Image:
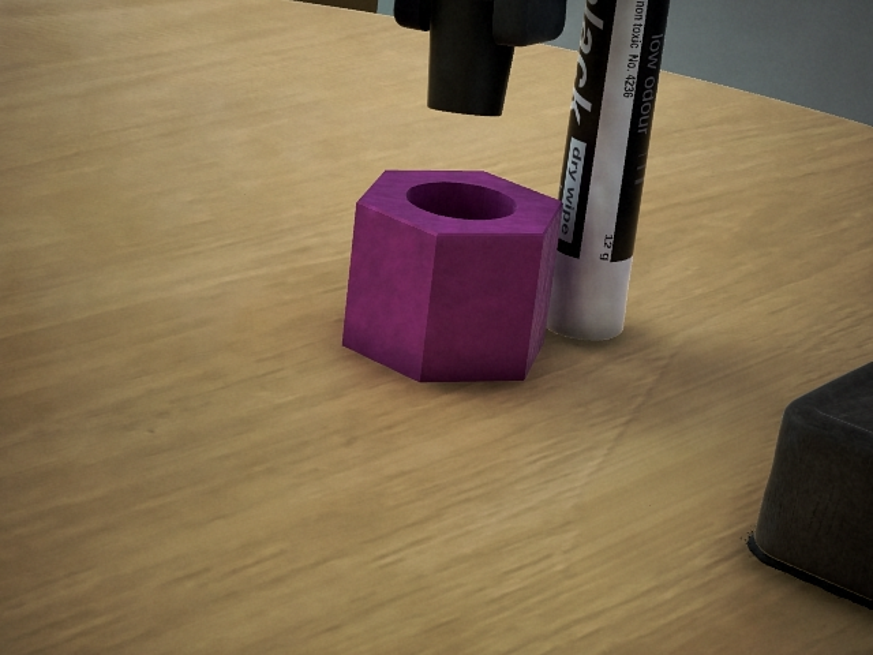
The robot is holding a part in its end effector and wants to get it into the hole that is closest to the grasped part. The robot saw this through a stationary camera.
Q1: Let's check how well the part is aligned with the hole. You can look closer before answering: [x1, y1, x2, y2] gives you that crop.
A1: [280, 0, 660, 380]
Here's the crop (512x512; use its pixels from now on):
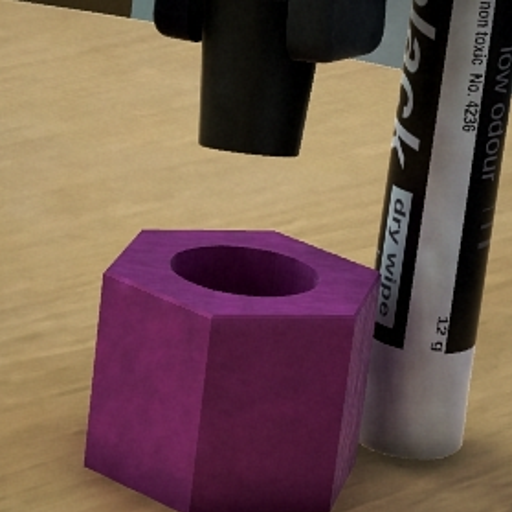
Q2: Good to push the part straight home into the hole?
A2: Not yet. Tilt the part's back end 13° nearer to the camera, pivoting on its bottom. Then slide it straight in.
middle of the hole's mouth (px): [244, 270]
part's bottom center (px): [248, 151]
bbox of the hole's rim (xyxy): [170, 245, 319, 297]
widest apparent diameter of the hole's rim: 150 px
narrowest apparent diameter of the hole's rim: 48 px
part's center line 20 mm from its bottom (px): [263, 15]
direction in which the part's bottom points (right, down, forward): [-0.11, 0.98, 0.16]
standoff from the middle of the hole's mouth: 18.7 mm
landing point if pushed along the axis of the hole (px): [234, 270]
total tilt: 13°
